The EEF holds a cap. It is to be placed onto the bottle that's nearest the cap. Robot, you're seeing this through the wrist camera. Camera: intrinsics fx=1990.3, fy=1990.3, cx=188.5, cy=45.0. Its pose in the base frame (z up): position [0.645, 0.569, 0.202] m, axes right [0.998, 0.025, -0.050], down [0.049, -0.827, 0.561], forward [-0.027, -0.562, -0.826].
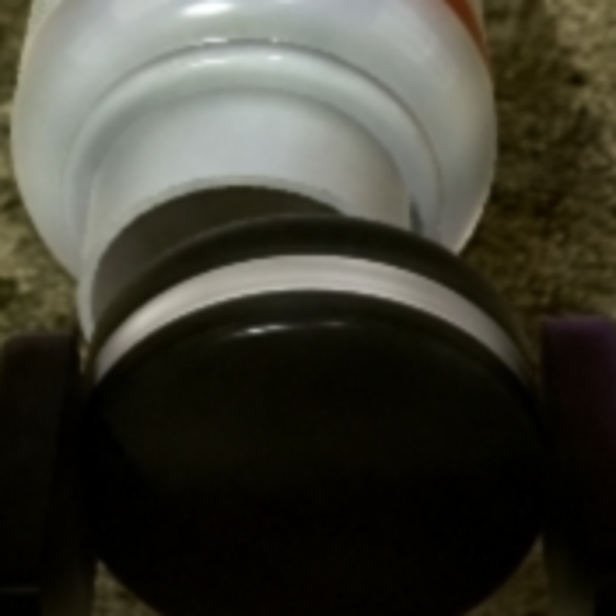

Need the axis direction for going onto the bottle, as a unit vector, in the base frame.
[0.00, 0.00, -1.00]
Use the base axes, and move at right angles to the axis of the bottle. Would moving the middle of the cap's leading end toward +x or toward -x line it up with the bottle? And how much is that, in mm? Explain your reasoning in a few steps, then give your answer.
Move to the right ≈ -5.9 mm, along [1.00, 0.03, 0.00]
Move away from the viewer ≈ 0.3 mm, along [0.03, -1.00, 0.00]
x: -5.9 × 1.0 + 0.3 × 0.03 = -5.9 mm
So: 5.9 mm -x
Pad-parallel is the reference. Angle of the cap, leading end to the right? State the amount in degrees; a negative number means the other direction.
0
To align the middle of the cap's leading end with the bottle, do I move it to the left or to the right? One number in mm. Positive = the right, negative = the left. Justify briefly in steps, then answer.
Leading end at (308, 385), bottle at (244, 309)
Gap along the axis ≈ 10.3 mm
Pushed straight on, it lands at (308, 308)
Its miss has a component of 63.0 px to the right
Scale that way ≈ 10.72 px/mm
Offset = 63.0 / 10.72 = 5.9 mm
So: -5.9
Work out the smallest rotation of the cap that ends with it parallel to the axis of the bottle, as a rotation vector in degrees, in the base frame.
[0, -1, 0]
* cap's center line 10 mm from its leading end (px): (309, 467)
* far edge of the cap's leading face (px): (302, 540)
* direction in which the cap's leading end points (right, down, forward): [0.04, -0.56, 0.83]
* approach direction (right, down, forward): [0.05, -0.56, 0.83]
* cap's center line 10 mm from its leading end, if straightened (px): (307, 468)
